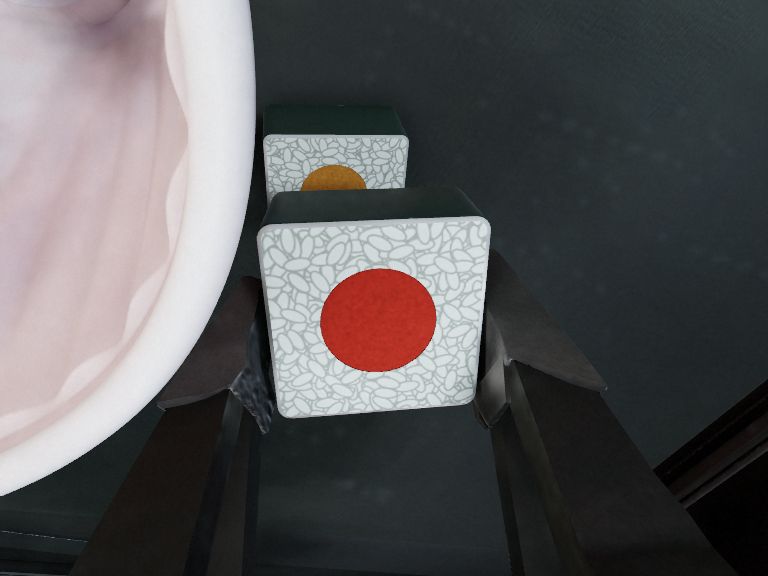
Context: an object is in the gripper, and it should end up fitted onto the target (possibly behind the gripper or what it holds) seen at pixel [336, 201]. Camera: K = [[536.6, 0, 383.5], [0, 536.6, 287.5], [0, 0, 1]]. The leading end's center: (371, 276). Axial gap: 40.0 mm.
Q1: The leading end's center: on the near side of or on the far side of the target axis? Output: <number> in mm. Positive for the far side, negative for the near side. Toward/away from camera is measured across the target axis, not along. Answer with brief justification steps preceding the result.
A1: Leading end at (371, 276), target at (336, 201)
Gap along the axis ≈ 40.0 mm
Pushed straight on, it lands at (349, 184)
Its miss has a component of 14.6 px to the near side
Scale that way ≈ 3.34 px/mm
Offset = 14.6 / 3.34 = 4.4 mm
Answer: -4.4
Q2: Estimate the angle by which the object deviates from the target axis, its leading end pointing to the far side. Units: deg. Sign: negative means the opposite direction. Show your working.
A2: If it were straight, the object would be seen about 39° from end-on
It's seen about 23° from end-on
Its tail end leans 39 - 23 = 16° to the near side, so its leading end points to the far side
Answer: 16
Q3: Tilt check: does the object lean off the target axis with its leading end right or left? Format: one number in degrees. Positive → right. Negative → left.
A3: 3
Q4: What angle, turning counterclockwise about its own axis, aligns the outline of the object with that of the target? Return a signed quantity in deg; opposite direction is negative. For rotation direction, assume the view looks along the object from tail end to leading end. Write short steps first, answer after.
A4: Across its leading end, its midline runs from (279, 279) to (460, 273)
Matched to the target, that would run from (279, 275) to (460, 277)
So it's rolled about 3° counterclockwise
Answer: -3
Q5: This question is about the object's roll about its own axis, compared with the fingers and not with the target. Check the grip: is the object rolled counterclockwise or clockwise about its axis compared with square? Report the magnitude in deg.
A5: Clockwise, 1°
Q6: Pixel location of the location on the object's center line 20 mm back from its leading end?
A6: (376, 321)
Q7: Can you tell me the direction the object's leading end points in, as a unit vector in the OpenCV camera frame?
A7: [-0.07, -0.40, 0.91]
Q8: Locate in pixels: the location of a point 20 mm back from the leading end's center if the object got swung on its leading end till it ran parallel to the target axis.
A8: (387, 344)
